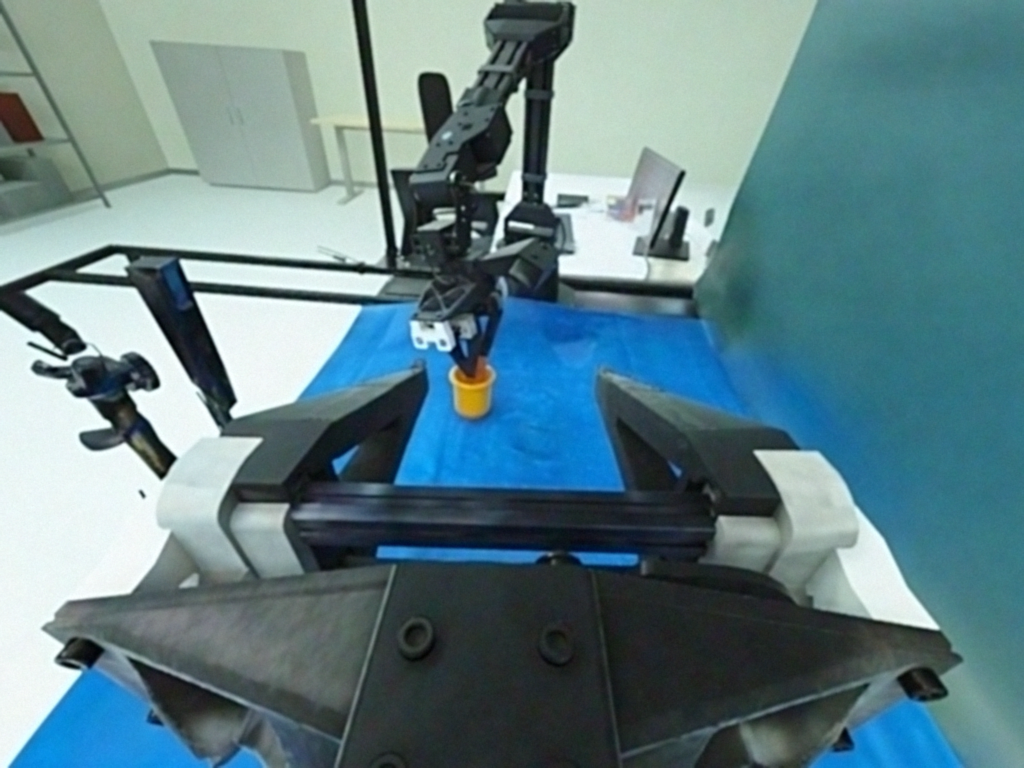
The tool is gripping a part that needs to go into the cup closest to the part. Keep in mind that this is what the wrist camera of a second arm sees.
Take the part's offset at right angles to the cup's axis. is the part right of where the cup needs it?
yes
